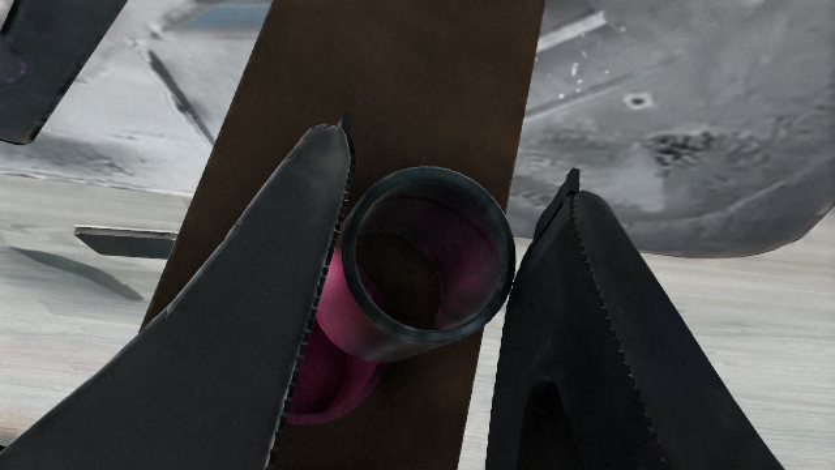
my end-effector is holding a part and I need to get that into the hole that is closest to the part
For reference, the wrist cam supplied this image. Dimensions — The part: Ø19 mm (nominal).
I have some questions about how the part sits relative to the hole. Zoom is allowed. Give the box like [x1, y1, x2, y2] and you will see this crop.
[210, 10, 670, 470]
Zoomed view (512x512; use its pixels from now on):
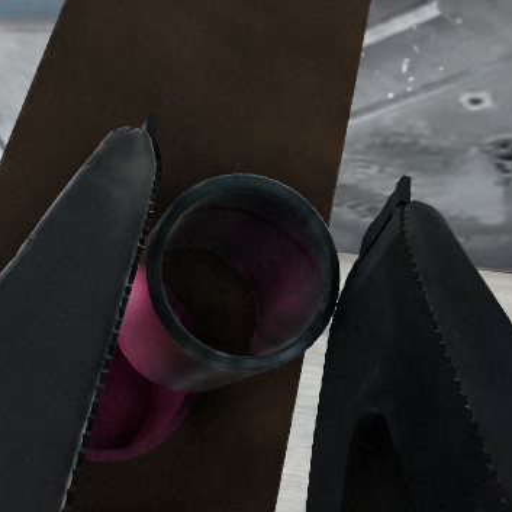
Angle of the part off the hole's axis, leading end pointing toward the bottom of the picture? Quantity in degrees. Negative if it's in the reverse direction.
-8
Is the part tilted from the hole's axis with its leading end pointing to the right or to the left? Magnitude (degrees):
8° right
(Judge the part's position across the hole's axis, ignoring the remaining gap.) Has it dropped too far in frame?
No
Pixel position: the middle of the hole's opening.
(103, 354)
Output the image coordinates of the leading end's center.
(190, 313)
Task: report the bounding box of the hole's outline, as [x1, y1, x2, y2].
[8, 265, 190, 449]
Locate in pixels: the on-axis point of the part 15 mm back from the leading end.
(222, 288)
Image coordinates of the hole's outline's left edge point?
(8, 343)
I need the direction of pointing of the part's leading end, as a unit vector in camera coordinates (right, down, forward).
[-0.27, 0.24, 0.93]
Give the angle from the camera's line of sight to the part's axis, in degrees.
16
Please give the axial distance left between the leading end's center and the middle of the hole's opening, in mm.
4.7
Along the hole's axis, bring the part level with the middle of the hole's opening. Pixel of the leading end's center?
(176, 323)
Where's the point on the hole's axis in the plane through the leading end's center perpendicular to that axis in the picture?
(114, 344)
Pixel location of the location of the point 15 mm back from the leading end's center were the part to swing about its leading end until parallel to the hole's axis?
(241, 272)
